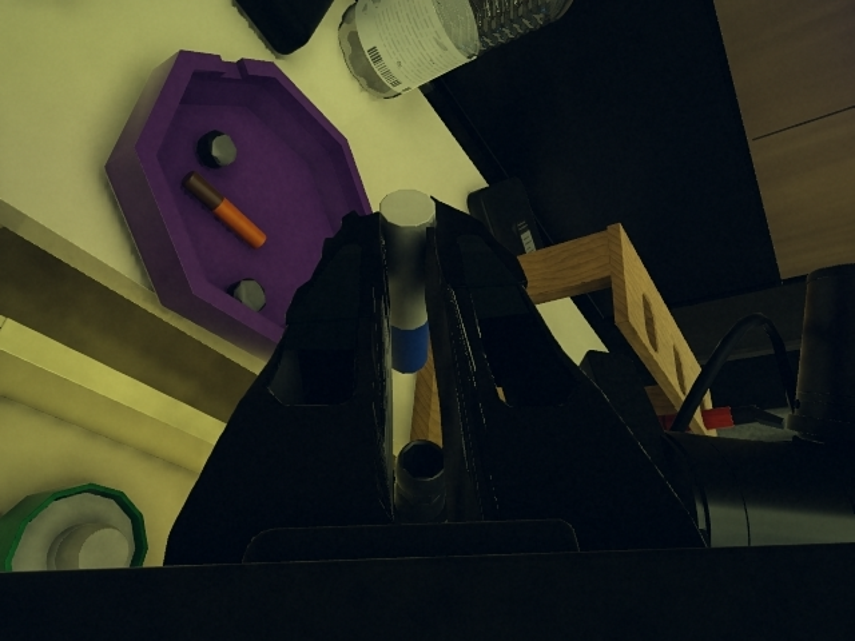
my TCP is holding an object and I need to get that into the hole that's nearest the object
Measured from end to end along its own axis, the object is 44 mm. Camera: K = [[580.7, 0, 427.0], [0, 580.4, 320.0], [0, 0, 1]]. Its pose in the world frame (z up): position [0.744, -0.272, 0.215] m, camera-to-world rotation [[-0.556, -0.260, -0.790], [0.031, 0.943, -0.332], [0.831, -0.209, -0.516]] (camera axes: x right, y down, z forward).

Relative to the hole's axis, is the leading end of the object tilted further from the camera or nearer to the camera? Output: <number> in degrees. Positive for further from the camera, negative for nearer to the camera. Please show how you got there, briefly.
Leading end at [407, 358]
30 mm back along its center line: [407, 266]
If it were straight, that would be at [410, 244]
The difference has a component of 19.1 px nearer to the camera
At about 3.3 px/mm, that's 19.1 / 3.3 = 5.8 mm
Its back end leans asin(5.8 / 30) = 11° that way, so its leading end points further from the camera
Answer: 11

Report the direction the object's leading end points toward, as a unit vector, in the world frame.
[-0.77, 0.29, -0.56]

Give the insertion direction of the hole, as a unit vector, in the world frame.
[-0.70, 0.47, -0.54]

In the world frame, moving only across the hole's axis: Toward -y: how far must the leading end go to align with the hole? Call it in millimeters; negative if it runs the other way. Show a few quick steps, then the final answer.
Move to the right ≈ 4.7 mm, along [-0.58, 0.07, 0.81]
Move further from the camera ≈ -1.8 mm, along [-0.42, -0.88, -0.22]
y: 4.7 × 0.07 + -1.8 × -0.88 = 1.9 mm
Answer: -1.9

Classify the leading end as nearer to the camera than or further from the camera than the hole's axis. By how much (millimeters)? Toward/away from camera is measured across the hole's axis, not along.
1.8 mm further

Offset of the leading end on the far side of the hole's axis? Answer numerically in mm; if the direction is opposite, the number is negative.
1.8
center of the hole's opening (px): [422, 459]
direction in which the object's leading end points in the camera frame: [-0.03, 0.59, 0.80]
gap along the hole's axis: 34.9 mm
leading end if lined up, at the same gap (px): [428, 365]
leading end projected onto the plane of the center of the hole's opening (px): [404, 452]
